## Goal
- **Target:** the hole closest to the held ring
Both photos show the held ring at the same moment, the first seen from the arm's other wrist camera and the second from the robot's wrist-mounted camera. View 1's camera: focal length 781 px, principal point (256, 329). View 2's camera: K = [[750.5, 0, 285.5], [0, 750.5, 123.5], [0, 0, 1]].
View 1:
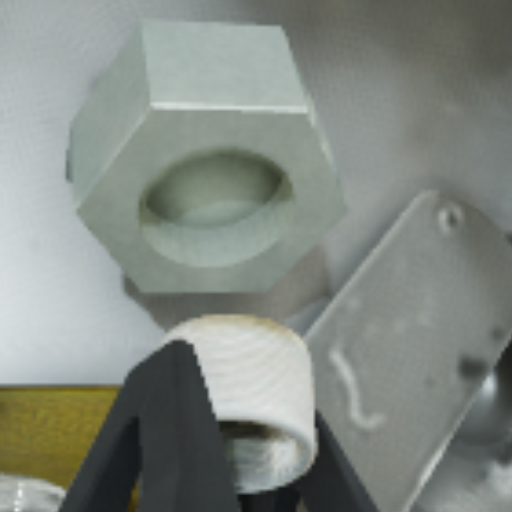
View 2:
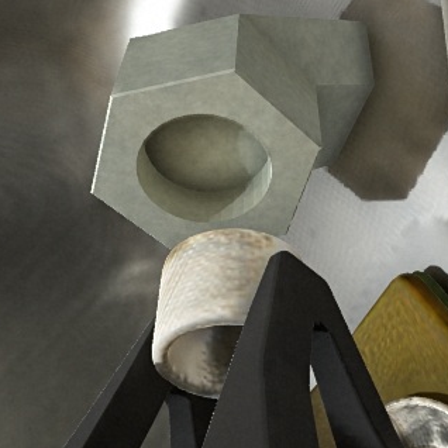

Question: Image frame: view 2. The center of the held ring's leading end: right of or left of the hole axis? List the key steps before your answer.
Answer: Leading end at (234, 273), hole at (204, 170)
Gap along the axis ≈ 31.5 mm
Pushed straight in, it lands at (239, 179)
Its miss has a component of 36.1 px right
Scale that way ≈ 4.18 px/mm
Offset = 36.1 / 4.18 = 8.6 mm
Answer: right
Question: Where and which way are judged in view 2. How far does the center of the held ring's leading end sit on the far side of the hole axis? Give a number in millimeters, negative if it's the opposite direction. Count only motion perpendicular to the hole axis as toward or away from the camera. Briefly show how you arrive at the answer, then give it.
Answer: View 2: leading end at (234, 273), hole at (204, 170)
View 1: leading end at (232, 361), hole at (217, 211)
Let g be the gap along the axis, d the offset away from view 2's camera, and s the offset to the right in view 2
s ≈ 8.6 mm
In view 2 it looks 20.2 mm out along the axis: 0.6 g + 0.8 d - 0.03 s = 20.2
In view 1 it looks -2.4 mm across the axis (right is positive): -1.0 d - 0.06 s = -2.4
Solving: g = 31.6 mm, d = 1.9 mm
Answer: 1.9
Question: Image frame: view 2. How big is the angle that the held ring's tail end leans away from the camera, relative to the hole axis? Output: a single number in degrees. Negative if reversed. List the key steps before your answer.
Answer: If it were straight, the held ring would be seen about 45° from end-on
It's seen about 53° from end-on
Its tail end leans 53 - 45 = 8° farther from the camera, so its leading end points closer to the camera
Answer: 8
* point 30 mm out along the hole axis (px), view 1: (238, 325)
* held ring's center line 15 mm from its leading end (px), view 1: (230, 431)
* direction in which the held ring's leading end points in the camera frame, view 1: [0.00, -0.79, 0.61]
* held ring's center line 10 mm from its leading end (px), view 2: (233, 315)
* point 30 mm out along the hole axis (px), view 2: (193, 258)
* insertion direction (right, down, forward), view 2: [-0.02, -0.55, 0.84]
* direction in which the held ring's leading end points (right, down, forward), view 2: [-0.02, -0.67, 0.74]
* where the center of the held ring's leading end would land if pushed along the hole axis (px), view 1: (211, 243)
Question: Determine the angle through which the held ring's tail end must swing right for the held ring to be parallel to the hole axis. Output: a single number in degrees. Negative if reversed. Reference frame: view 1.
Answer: 9
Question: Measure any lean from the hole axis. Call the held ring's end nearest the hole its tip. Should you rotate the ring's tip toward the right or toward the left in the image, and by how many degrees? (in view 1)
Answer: Toward the left, 9°
